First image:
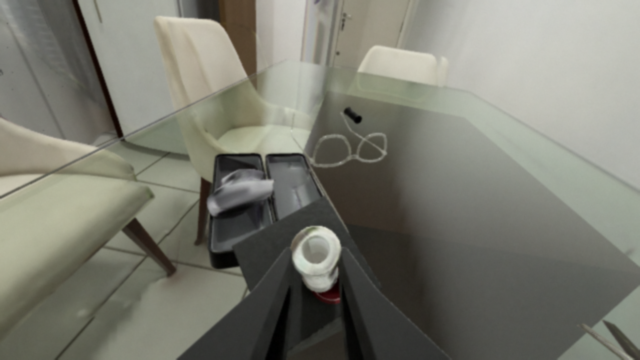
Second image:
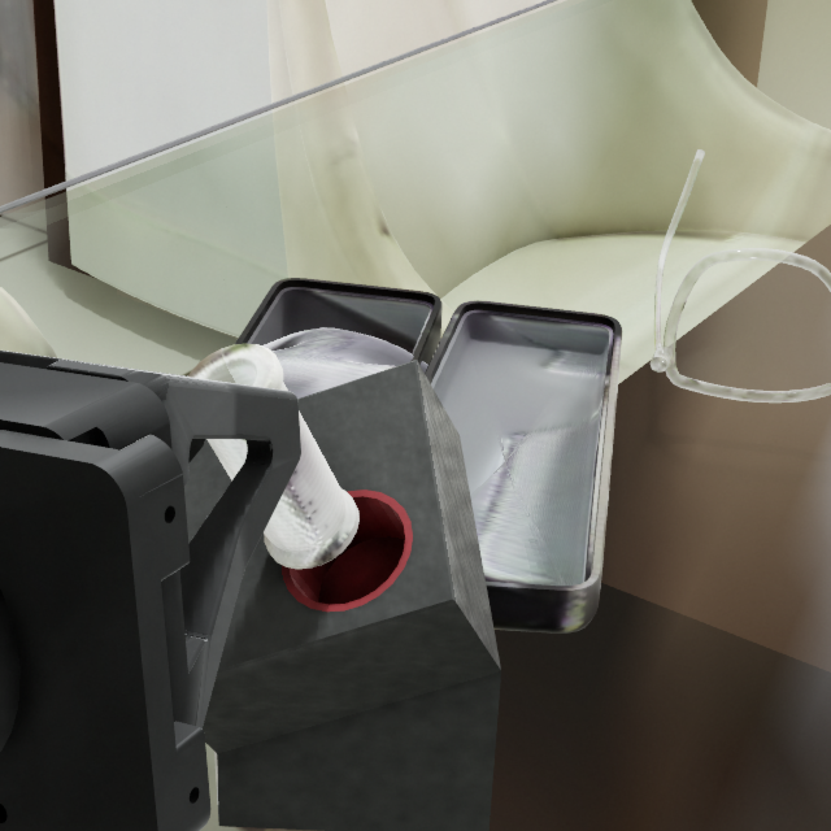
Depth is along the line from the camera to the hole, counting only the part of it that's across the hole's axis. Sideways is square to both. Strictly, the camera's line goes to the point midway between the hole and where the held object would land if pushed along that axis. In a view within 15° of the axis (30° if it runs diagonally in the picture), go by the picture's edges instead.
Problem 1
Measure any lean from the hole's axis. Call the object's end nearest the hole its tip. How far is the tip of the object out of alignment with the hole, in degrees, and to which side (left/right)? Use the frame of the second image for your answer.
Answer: 4 degrees, left
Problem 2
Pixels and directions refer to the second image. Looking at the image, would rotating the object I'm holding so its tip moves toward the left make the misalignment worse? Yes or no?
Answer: Yes
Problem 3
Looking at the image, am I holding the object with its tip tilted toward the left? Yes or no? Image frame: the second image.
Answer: Yes
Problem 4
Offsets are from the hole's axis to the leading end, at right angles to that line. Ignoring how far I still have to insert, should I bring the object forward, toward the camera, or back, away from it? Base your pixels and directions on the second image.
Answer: I should bring it forward.
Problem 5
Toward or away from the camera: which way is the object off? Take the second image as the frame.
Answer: Away from the camera
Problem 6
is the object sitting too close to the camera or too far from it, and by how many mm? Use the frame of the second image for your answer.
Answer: too far from the camera, 6.7 mm
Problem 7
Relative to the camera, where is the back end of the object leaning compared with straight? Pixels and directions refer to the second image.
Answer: Away from the camera
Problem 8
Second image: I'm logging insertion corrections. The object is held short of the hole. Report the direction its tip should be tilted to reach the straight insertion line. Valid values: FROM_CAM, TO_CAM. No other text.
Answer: FROM_CAM
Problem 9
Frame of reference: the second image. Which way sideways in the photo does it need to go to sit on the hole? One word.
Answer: right
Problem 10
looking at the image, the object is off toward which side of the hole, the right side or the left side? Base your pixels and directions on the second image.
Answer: the left side
